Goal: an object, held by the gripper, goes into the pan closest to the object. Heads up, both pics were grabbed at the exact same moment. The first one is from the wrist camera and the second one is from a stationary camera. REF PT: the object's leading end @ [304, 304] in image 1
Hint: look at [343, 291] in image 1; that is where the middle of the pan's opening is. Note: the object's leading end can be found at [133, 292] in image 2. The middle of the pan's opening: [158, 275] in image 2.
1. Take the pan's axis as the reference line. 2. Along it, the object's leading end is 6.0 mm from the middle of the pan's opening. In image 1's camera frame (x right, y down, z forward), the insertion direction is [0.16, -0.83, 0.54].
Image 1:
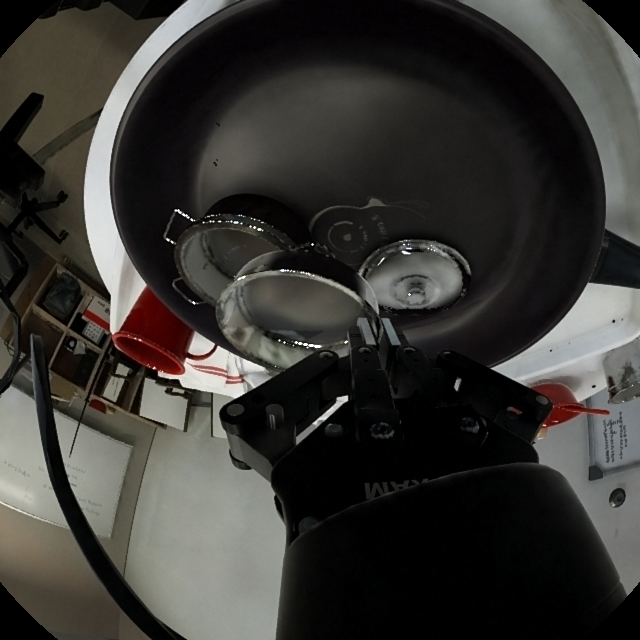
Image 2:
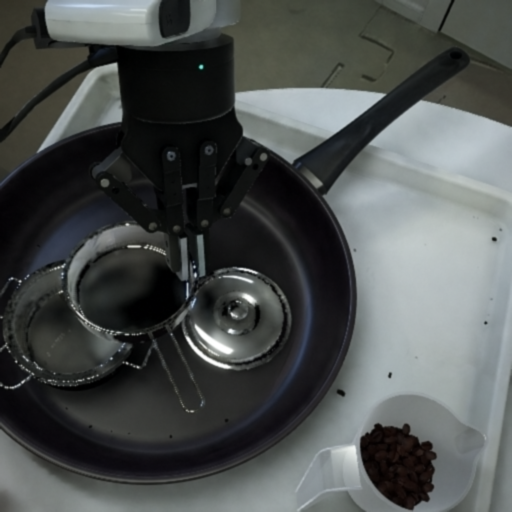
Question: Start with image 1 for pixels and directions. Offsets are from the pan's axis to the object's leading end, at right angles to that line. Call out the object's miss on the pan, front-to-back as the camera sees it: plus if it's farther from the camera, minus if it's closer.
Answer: +12.9 mm

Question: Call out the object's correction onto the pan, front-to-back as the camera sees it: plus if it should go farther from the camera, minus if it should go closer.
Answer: -12.9 mm

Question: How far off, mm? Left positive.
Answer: 21.5 mm

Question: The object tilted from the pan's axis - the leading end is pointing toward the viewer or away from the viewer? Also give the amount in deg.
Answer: 6.0° away

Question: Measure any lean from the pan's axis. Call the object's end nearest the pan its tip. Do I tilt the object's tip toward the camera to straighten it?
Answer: Yes.
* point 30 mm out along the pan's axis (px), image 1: [336, 334]
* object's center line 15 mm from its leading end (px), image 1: [300, 323]
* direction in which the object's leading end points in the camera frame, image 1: [0.14, -0.77, 0.63]
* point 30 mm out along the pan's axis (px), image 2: [157, 257]
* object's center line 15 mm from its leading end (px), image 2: [132, 281]
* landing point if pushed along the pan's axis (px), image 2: [134, 295]
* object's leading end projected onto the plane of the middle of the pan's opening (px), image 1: [306, 297]

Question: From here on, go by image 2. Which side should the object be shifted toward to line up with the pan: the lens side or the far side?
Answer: the far side

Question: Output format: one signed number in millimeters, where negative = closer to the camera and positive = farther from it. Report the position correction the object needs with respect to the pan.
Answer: 14.8

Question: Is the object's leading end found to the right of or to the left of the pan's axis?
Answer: left

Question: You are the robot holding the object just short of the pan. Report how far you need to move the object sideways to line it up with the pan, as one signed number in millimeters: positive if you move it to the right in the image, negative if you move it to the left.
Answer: +20.2 mm
